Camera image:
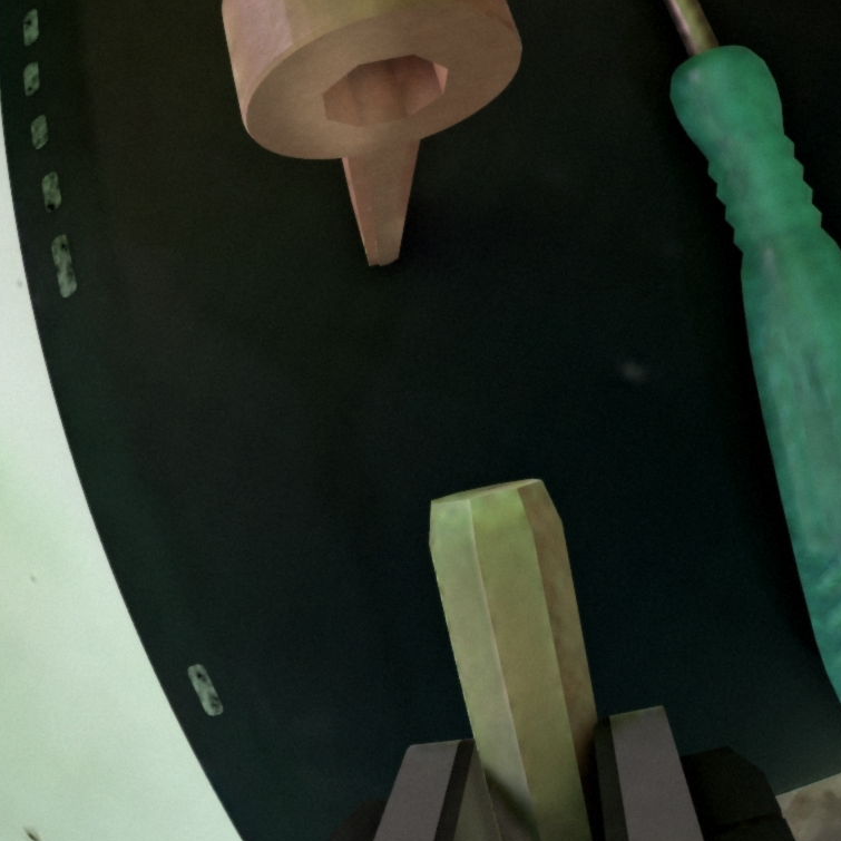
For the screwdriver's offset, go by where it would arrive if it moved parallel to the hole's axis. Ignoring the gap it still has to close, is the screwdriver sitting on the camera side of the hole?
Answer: Yes
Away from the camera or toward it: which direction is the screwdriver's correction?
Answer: Away from the camera.
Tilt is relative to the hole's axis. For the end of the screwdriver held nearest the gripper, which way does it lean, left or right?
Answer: left
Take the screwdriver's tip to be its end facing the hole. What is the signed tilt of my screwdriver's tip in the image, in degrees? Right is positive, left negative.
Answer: 6°
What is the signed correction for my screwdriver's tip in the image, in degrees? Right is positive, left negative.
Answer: -6°
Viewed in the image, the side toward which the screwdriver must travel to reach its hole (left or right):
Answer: Right
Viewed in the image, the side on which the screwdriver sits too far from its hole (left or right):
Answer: Left
